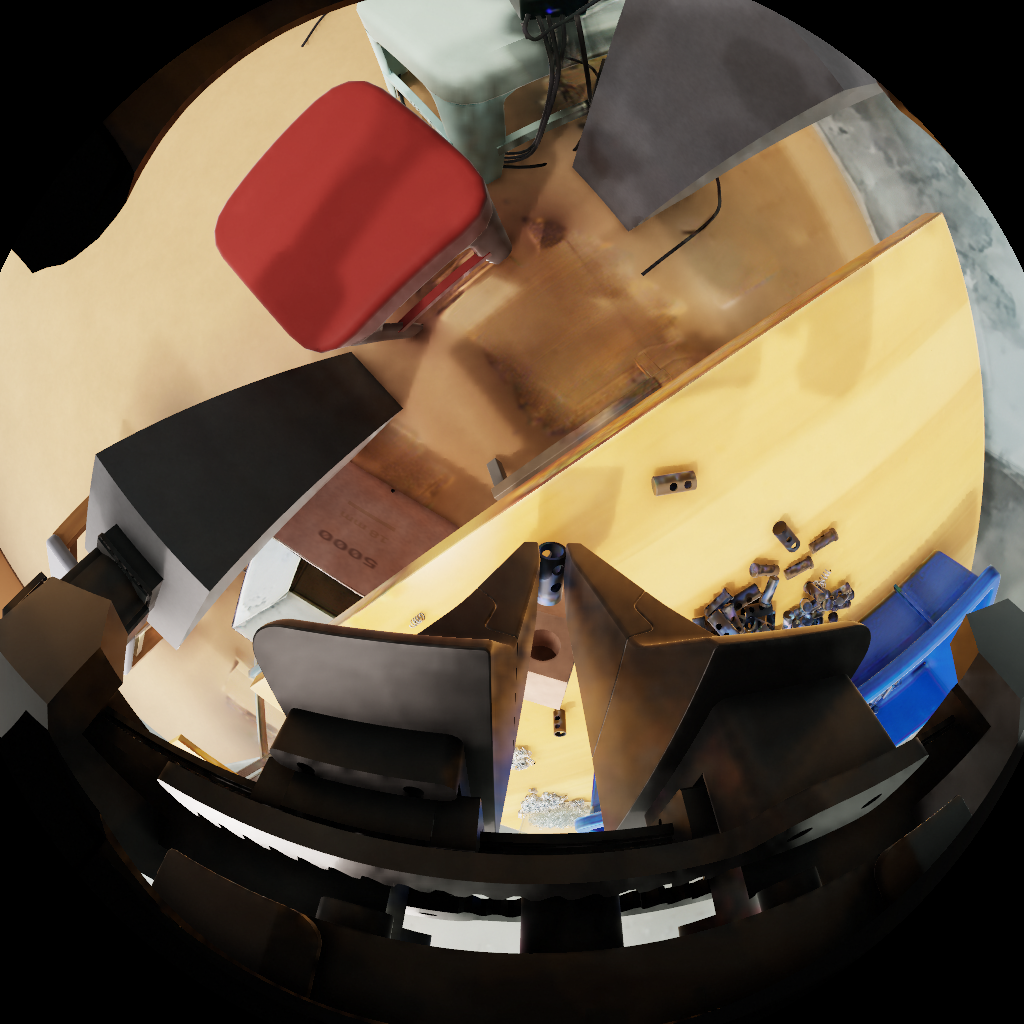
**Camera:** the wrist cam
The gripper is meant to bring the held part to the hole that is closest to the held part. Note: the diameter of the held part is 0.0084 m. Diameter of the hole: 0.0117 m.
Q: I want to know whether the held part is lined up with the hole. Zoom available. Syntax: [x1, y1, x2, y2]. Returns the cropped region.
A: [430, 520, 610, 700]
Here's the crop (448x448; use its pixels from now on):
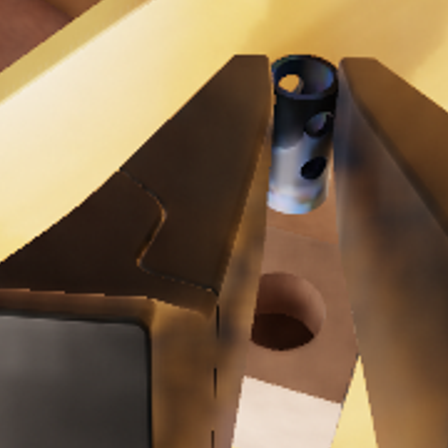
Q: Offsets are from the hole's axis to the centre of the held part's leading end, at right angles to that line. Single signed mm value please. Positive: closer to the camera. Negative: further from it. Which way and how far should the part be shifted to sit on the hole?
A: 8.9
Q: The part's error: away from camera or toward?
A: Away from the camera.
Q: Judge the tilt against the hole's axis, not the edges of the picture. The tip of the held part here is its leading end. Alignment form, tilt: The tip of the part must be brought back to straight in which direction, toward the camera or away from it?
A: The tip must be brought back 8° away from the camera.
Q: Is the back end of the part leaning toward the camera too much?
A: No
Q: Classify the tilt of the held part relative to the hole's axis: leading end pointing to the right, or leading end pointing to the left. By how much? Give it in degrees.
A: right, 1°
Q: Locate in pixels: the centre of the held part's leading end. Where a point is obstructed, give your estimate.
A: [293, 191]
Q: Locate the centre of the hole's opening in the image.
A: [279, 310]
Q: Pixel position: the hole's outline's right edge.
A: [325, 315]
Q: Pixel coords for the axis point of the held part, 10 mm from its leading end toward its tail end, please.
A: [298, 130]
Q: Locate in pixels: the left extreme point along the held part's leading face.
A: [258, 188]
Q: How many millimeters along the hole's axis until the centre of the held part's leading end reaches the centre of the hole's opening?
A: 13.9 mm
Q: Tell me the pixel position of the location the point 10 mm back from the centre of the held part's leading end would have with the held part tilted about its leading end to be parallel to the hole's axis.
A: [299, 139]
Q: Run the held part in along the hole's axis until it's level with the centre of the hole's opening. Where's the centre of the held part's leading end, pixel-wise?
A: [285, 254]
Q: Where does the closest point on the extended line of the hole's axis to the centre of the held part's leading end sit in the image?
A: [287, 251]
